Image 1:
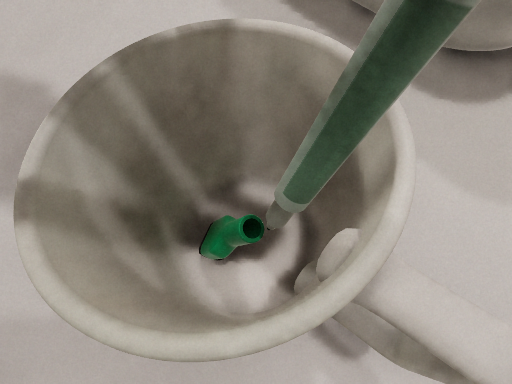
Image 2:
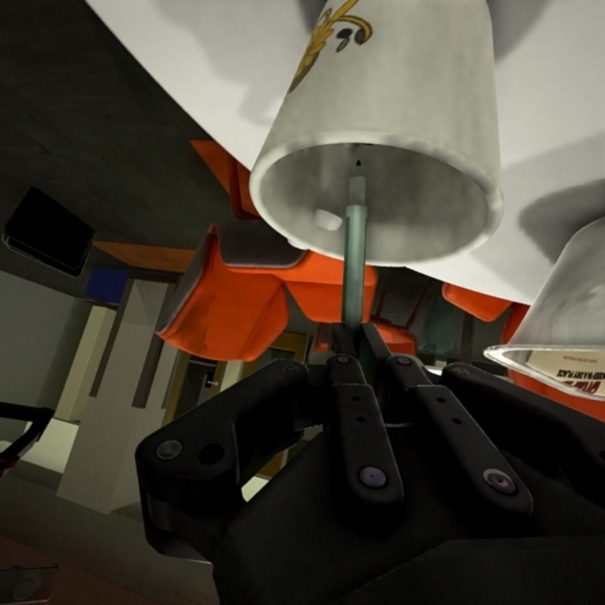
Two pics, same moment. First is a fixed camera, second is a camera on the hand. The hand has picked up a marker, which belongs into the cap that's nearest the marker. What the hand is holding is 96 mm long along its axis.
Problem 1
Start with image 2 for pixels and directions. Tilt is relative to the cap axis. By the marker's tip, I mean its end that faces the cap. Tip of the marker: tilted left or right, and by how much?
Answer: Left by 13°
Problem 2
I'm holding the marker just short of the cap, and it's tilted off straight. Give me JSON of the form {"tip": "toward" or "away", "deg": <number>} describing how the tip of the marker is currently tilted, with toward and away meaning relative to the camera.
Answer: {"tip": "away", "deg": 14}
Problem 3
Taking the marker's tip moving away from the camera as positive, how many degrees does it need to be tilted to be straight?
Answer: -14°
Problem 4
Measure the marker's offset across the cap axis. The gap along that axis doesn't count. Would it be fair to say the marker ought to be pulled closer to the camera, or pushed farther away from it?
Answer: pulled
